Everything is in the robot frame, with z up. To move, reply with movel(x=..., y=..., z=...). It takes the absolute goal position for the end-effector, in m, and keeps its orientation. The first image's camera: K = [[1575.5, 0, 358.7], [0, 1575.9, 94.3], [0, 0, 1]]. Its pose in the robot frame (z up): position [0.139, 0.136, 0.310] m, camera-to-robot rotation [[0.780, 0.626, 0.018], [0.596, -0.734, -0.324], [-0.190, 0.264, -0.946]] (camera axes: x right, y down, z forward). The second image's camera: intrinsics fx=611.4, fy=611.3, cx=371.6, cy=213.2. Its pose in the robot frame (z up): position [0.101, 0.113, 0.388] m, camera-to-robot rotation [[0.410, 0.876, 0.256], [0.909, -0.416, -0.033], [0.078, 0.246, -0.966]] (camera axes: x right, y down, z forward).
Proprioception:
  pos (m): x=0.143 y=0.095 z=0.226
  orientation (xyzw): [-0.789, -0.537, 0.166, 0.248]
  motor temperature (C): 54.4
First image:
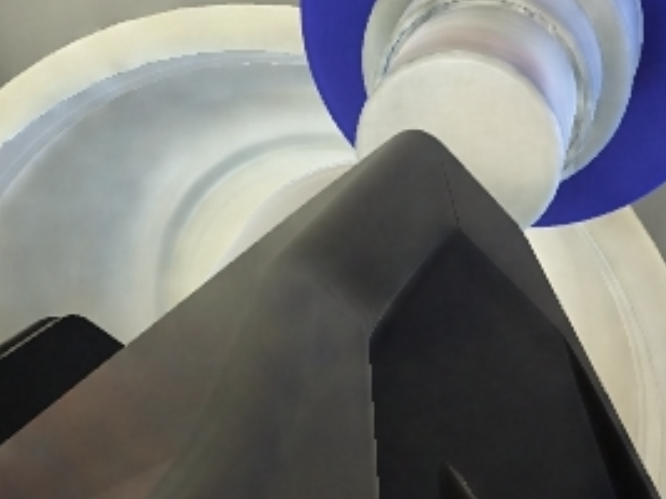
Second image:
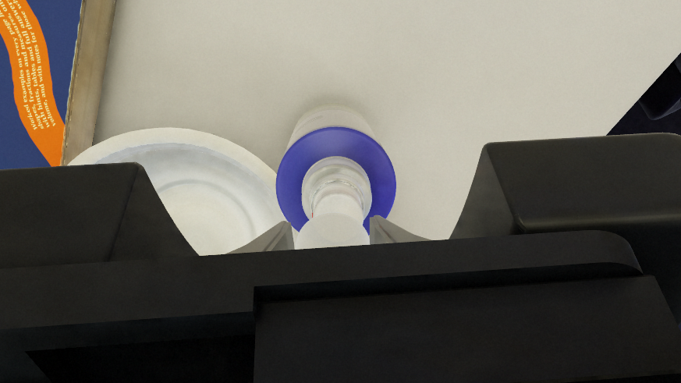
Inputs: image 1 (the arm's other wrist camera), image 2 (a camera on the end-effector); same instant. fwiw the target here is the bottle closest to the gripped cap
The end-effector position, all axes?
x=0.143 y=0.095 z=0.226
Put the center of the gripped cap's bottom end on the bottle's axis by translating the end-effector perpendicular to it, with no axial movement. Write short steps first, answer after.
Now at x=0.143 y=0.095 z=0.226
Move by x=-0.001 y=0.003 z=0.000
x: 0.143 - 0.001 = 0.142
y: 0.095 + 0.003 = 0.098
z: 0.226 + 0.000 = 0.226
So: movel(x=0.142, y=0.098, z=0.226)
